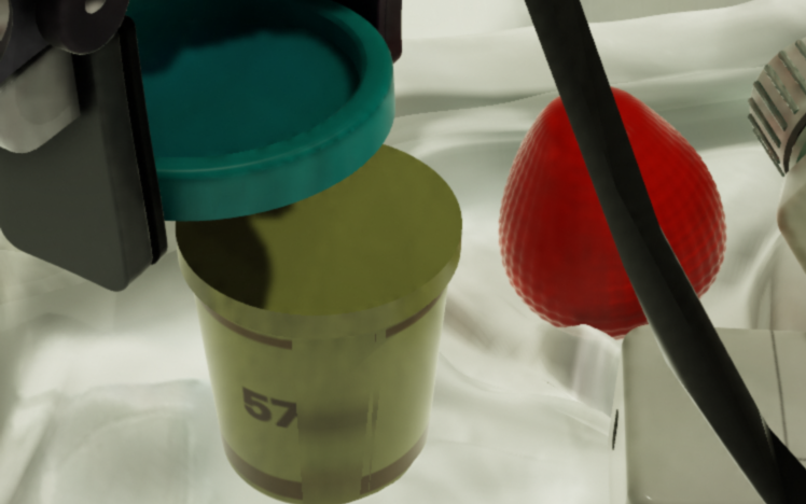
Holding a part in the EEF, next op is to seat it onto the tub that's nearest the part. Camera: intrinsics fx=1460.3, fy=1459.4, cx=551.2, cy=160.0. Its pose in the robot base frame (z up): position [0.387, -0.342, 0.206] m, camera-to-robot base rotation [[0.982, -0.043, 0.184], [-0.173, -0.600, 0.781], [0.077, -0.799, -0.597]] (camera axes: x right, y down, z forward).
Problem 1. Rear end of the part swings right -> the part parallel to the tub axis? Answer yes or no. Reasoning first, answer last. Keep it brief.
Lower end at (216, 113)
10 mm back along its center line: (207, 52)
If it were straight, that would be at (211, 54)
The difference has a component of 4.3 px left
At about 7.46 px/mm, that's 4.3 / 7.46 = 0.6 mm
Its rear end leans asin(0.6 / 10) = 3° that way, so its lower end points right
So: Yes
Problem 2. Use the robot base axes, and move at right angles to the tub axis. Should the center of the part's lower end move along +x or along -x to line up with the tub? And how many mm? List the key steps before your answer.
Move right ≈ 14.8 mm, along [1.00, 0.01, 0.00]
Move farther from the camera ≈ 13.4 mm, along [-0.01, 1.00, 0.00]
x: 14.8 × 1.0 + 13.4 × -0.01 = 14.7 mm
So: +x, 14.7 mm
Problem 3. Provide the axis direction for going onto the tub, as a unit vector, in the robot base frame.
[0.00, 0.00, -1.00]
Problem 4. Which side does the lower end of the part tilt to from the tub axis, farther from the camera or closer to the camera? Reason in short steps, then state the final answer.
Lower end at (216, 113)
10 mm back along its center line: (207, 52)
If it were straight, that would be at (211, 54)
The difference has a component of 1.5 px farther from the camera
At about 3.95 px/mm, that's 1.5 / 3.95 = 0.4 mm
Its rear end leans asin(0.4 / 10) = 2° that way, so its lower end points closer to the camera
So: Closer
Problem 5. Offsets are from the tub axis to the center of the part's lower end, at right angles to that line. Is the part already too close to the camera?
Yes
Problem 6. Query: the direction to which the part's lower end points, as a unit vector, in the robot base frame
[0.06, -0.04, -1.00]
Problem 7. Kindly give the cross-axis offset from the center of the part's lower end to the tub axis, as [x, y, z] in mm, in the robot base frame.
[14.8, 13.5, 0.0]
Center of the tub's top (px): (320, 217)
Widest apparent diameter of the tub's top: 283 px
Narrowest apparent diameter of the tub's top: 175 px
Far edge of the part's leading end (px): (217, 25)
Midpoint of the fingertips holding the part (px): (218, 162)
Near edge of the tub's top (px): (329, 314)
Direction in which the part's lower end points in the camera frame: [-0.01, 0.82, 0.58]
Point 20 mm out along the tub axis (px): (318, 117)
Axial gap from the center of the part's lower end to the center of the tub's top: 30.9 mm
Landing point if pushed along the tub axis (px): (228, 277)
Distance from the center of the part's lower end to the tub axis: 20.0 mm
